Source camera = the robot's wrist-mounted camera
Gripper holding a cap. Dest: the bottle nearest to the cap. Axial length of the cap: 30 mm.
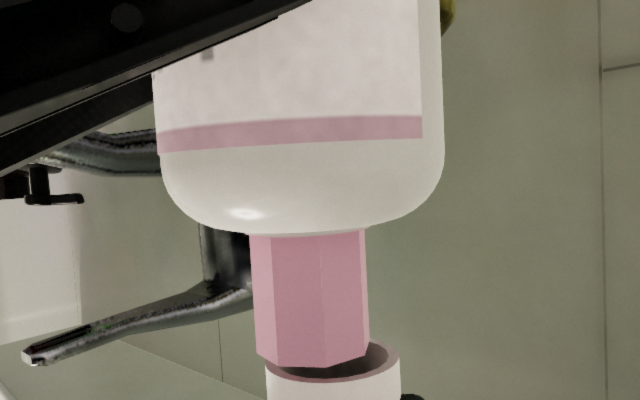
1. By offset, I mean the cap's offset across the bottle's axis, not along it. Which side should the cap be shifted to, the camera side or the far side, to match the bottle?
The camera side, 8 mm.

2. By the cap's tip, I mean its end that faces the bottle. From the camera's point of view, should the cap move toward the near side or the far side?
Toward the near side.
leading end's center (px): (331, 356)
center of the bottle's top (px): (314, 346)
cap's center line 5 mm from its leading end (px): (333, 384)
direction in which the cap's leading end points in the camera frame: [-0.06, -1.00, -0.05]
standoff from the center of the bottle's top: 5 mm
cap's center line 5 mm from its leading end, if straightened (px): (333, 383)
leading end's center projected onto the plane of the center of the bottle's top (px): (330, 330)
